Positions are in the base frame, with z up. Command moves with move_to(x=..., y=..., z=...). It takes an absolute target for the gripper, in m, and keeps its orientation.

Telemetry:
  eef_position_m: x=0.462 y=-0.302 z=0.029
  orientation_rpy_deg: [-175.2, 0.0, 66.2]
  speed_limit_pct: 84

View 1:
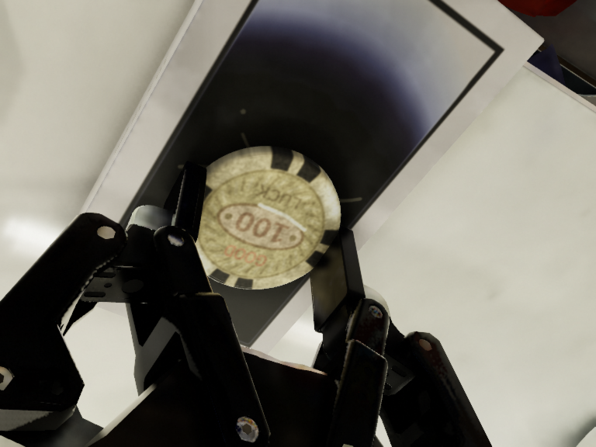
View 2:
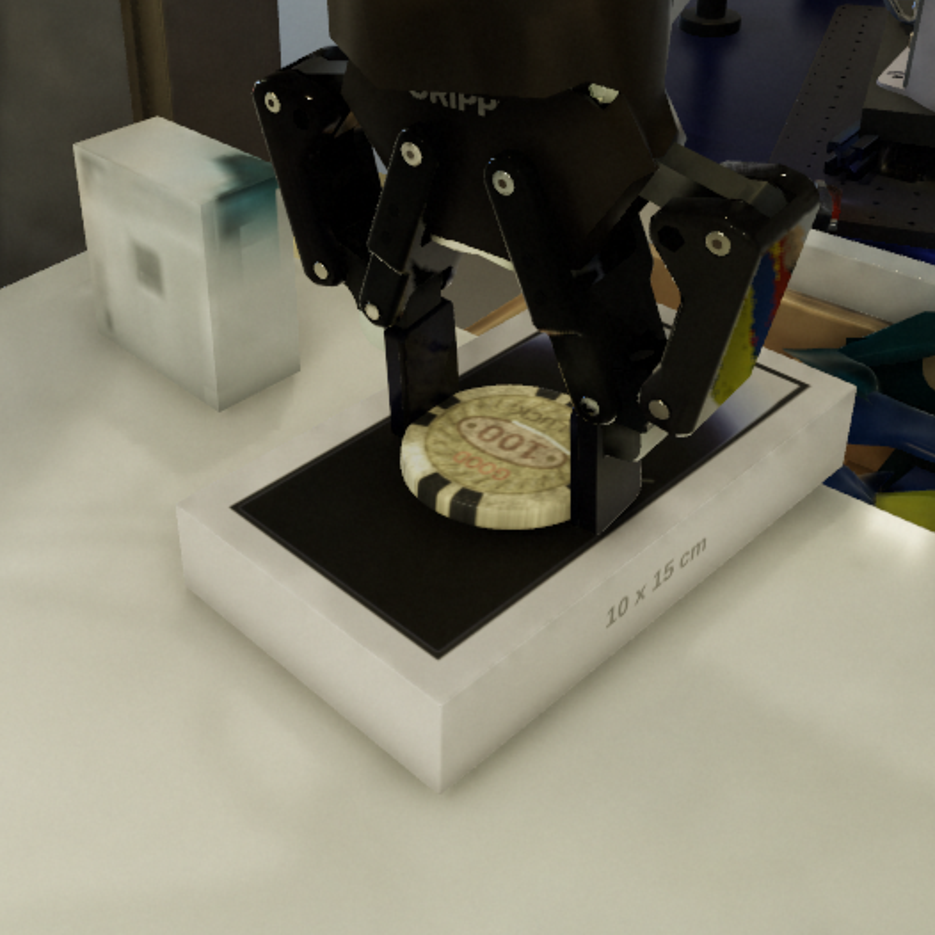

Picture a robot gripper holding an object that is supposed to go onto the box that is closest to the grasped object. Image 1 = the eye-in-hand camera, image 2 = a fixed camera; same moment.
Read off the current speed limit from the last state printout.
84%
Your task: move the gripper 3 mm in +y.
move_to(x=0.462, y=-0.299, z=0.029)
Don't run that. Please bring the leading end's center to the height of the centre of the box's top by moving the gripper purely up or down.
move_to(x=0.462, y=-0.302, z=0.026)
